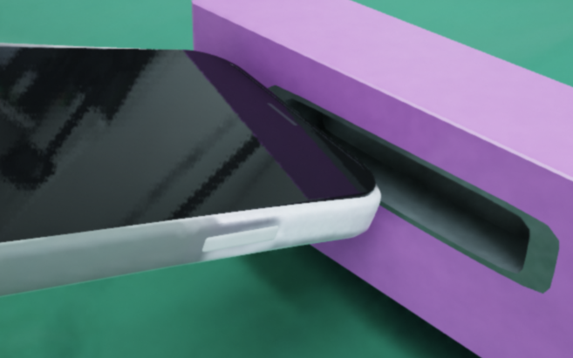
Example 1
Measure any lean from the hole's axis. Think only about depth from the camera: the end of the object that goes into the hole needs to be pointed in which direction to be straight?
Toward the camera
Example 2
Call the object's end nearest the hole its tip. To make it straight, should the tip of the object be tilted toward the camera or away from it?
The tip should be tilted 9° toward the camera.
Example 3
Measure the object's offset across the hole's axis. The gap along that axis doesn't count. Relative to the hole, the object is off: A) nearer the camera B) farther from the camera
B
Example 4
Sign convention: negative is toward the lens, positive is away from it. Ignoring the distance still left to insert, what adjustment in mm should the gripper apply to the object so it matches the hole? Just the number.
-25.1
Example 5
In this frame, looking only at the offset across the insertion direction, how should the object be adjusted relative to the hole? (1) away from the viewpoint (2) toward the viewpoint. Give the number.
2
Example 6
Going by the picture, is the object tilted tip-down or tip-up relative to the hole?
tip-down
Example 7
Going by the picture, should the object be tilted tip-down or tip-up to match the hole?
tip-up
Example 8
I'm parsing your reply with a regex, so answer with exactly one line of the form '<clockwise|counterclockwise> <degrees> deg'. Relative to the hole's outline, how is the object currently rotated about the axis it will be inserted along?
clockwise 9 deg
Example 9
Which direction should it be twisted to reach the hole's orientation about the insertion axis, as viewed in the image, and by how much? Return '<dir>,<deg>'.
counterclockwise,9
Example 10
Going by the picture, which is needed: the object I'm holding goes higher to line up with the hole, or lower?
lower
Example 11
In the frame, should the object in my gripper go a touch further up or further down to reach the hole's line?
down
